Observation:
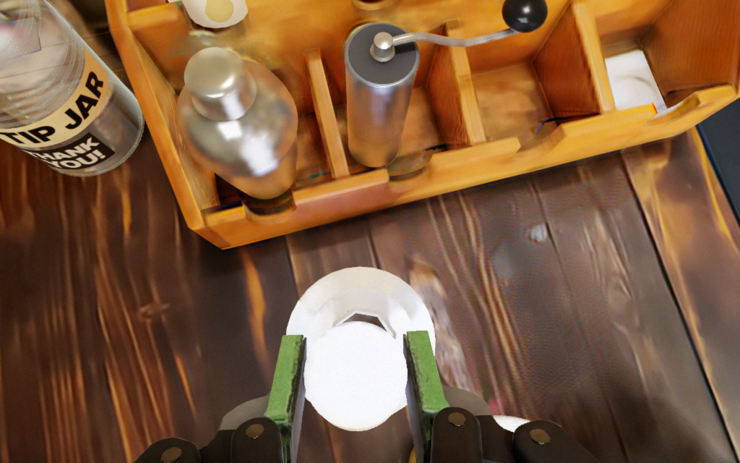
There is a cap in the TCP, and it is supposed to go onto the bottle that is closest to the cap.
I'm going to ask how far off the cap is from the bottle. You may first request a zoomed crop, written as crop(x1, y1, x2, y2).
crop(210, 193, 480, 463)
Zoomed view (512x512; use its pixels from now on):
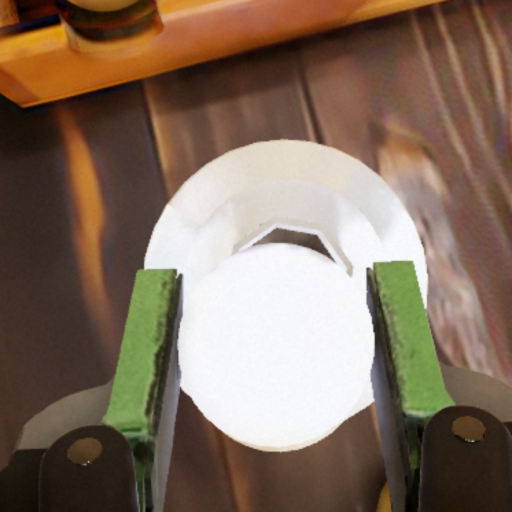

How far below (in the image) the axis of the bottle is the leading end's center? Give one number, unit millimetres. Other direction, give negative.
13

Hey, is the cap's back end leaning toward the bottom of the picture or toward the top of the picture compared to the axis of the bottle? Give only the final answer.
up

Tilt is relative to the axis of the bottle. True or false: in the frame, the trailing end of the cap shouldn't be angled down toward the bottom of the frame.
False
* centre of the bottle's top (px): (288, 281)
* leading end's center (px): (278, 355)
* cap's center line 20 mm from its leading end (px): (275, 338)
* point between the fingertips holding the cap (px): (276, 315)
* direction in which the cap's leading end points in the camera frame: [0.00, 0.45, 0.90]

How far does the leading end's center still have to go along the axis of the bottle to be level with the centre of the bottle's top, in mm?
Hard to tell when looking along the axis: probably 0 to 19 mm. A side view would settle it.
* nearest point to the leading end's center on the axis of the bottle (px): (289, 282)
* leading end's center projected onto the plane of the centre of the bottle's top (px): (278, 349)
